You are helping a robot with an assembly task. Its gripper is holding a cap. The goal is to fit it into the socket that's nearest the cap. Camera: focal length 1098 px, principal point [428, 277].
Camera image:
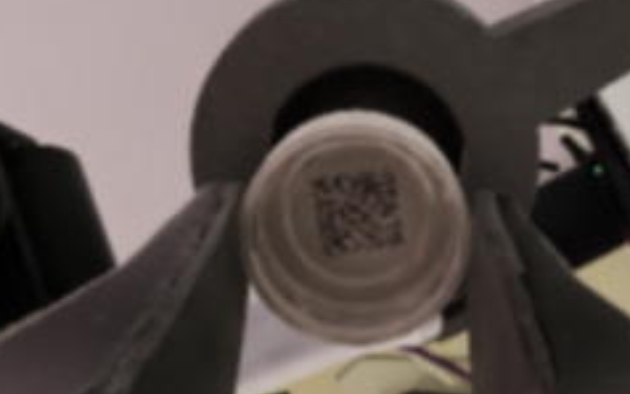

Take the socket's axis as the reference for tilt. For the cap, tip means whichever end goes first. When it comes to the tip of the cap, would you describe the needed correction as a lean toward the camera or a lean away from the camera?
Toward
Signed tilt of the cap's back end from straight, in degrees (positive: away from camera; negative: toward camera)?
-3°
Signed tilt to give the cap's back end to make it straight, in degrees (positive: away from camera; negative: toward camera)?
+3°
